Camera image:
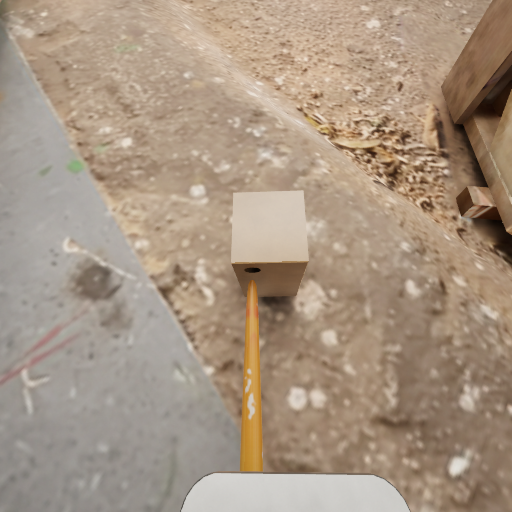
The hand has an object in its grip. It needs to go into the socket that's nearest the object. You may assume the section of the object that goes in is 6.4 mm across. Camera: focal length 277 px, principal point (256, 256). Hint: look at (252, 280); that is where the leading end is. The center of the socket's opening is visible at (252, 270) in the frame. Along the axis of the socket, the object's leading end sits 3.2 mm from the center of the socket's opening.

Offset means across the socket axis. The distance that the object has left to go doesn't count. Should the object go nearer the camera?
Yes

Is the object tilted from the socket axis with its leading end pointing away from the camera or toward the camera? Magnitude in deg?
0°
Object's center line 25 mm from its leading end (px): (252, 327)
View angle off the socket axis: 71°
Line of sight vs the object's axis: 73°
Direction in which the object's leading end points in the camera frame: [0.00, -0.93, 0.37]
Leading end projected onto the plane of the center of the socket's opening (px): (252, 274)
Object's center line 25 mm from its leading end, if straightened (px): (252, 327)
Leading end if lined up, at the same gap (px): (252, 276)
